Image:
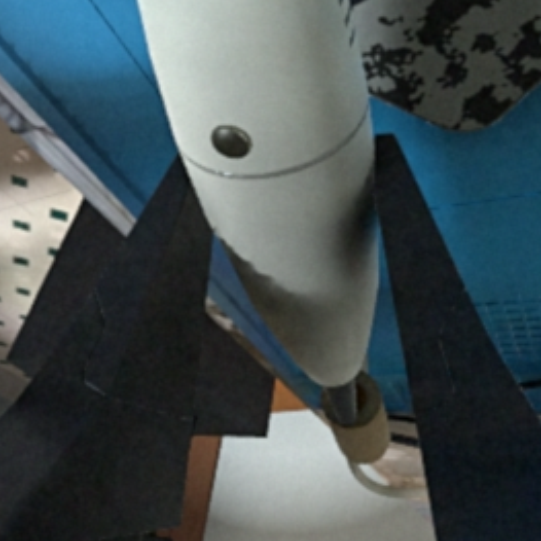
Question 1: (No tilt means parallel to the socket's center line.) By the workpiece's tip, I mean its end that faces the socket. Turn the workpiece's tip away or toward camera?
away
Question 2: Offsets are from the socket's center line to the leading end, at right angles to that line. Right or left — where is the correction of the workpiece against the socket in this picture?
Right
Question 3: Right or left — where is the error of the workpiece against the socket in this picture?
Left
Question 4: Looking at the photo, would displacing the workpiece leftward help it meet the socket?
No
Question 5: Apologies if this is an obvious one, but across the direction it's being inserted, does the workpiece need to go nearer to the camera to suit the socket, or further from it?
further
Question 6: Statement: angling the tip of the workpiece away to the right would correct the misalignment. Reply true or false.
true
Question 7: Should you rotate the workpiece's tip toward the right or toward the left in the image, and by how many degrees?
Toward the right, 2°
